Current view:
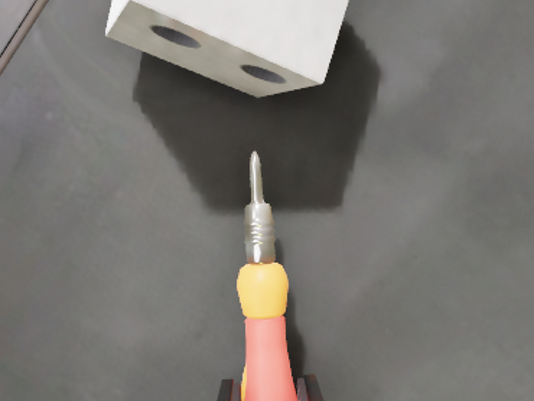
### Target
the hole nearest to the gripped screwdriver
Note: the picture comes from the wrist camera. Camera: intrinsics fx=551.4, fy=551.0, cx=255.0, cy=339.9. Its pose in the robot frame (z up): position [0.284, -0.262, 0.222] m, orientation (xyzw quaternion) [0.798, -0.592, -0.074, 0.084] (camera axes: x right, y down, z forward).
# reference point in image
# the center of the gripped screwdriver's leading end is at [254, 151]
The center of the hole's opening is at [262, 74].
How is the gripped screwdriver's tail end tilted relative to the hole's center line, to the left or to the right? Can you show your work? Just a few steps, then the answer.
Leading end at [254, 151]
50 mm back along its center line: [264, 309]
If it were straight, that would be at [211, 303]
The difference has a component of 52.4 px to the right
At about 3.02 px/mm, that's 52.4 / 3.02 = 17.4 mm
Its tail end leans asin(17.4 / 50) = 20° that way, so its leading end points to the left
So: right

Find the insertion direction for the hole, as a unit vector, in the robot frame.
[1.00, 0.00, 0.00]

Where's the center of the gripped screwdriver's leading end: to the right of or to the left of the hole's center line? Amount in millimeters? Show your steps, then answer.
Leading end at [254, 151], hole at [262, 74]
Gap along the axis ≈ 22.1 mm
Pushed straight in, it lands at [275, 78]
Its miss has a component of 12.9 px to the right
Scale that way ≈ 3.32 px/mm
Offset = 12.9 / 3.32 = 3.9 mm
So: 3.9 mm right

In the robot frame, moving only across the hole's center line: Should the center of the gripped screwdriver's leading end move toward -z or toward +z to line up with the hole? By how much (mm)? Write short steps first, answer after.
Move to the right ≈ -3.9 mm, along [0.00, -1.00, -0.06]
Move away from the viewer ≈ 0.4 mm, along [0.00, 0.06, -1.00]
z: -3.9 × -0.06 + 0.4 × -1.0 = -0.2 mm
So: 0.2 mm -z

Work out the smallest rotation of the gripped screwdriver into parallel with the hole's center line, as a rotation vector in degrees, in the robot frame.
[0, -1, -20]

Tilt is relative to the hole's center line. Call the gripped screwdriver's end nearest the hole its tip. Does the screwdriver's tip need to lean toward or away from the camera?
It needs to lean toward the camera.

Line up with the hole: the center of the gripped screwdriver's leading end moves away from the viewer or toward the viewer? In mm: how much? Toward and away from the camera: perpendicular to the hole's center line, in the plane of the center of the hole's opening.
0.4 mm away

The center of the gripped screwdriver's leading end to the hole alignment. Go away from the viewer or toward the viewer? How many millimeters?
0.4 mm away

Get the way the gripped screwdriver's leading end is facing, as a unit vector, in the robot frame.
[0.94, 0.35, -0.01]
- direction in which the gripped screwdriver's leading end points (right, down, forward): [-0.07, -0.98, -0.21]
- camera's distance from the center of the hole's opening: 18.6 cm
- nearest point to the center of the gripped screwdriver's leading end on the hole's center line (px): [242, 147]
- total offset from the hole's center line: 3.9 mm
